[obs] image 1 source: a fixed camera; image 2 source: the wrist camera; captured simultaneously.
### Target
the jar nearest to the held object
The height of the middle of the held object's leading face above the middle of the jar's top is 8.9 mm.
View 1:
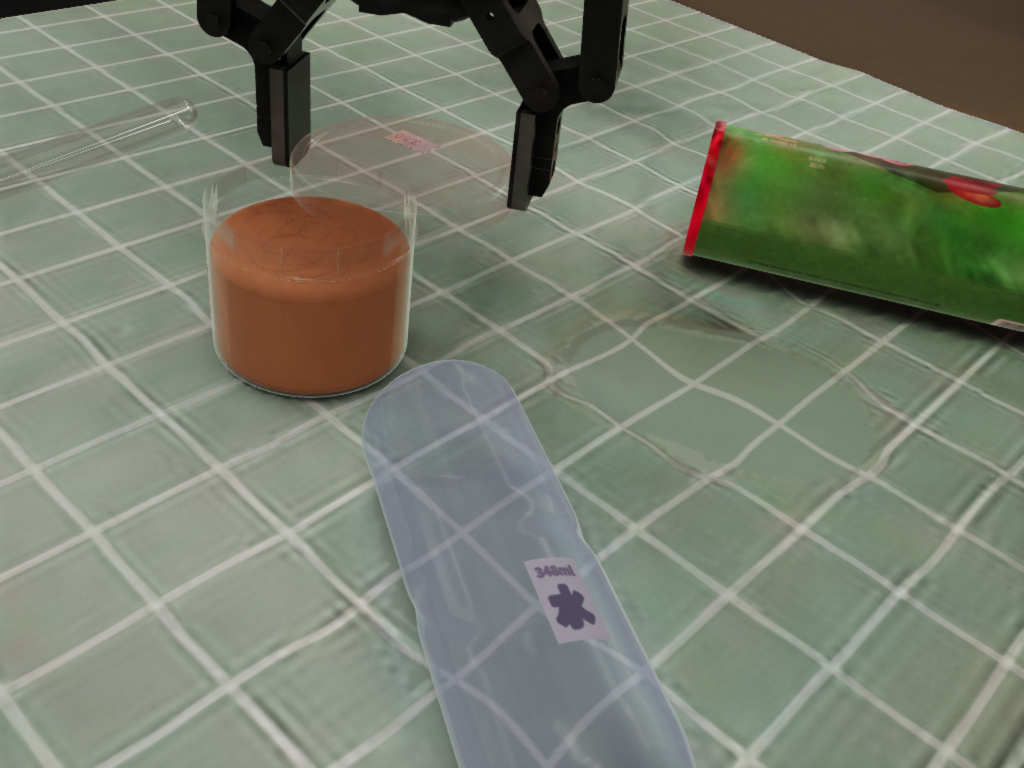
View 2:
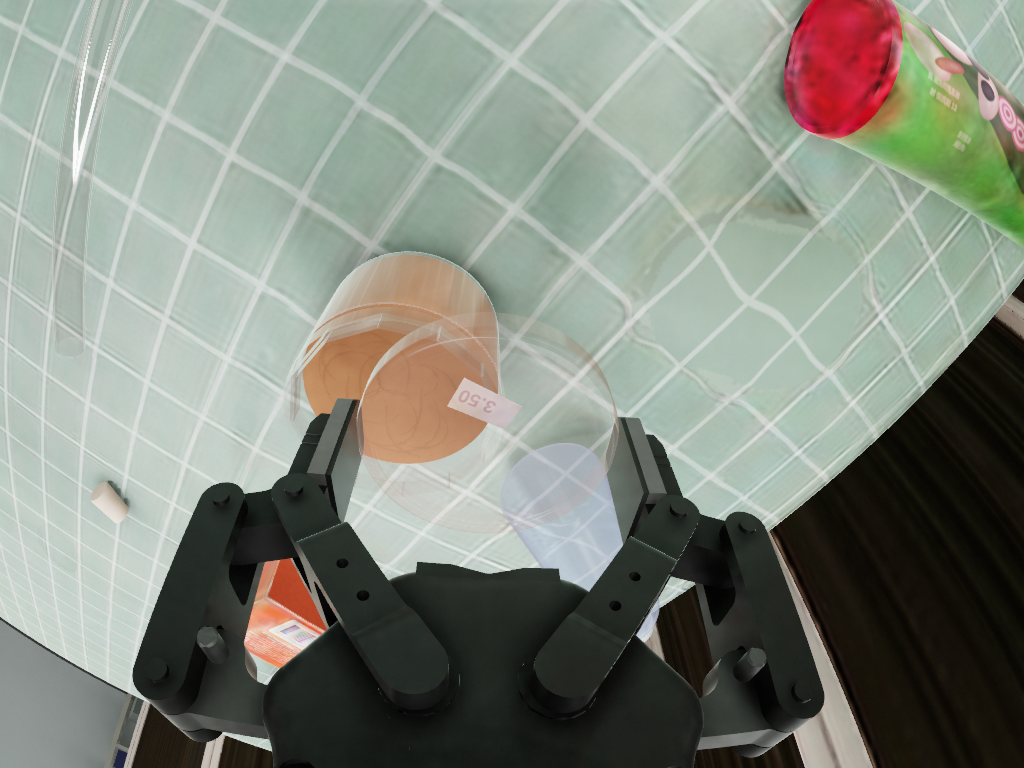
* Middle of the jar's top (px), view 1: [312, 198]
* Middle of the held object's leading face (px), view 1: [404, 186]
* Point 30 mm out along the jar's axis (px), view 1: [312, 123]
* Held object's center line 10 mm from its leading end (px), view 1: [405, 161]
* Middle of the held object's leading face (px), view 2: [487, 428]
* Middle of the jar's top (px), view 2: [390, 422]
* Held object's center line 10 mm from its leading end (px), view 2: [487, 447]
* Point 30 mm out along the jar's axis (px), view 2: [377, 482]
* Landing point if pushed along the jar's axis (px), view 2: [487, 411]
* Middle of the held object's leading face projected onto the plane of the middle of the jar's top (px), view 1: [403, 208]

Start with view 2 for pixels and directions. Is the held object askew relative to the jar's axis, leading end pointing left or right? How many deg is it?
Right, 1.0°

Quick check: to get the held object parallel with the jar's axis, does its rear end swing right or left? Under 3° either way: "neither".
neither

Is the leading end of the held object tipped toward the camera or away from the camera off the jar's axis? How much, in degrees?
Away, 0.3°

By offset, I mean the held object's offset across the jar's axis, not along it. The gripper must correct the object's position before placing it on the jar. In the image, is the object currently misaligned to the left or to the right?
To the right

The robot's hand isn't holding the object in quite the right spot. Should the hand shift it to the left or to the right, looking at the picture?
It should shift it to the left.

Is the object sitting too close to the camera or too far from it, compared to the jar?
Too close

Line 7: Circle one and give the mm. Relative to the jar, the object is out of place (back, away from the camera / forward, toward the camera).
Forward, toward the camera, 9.5 mm
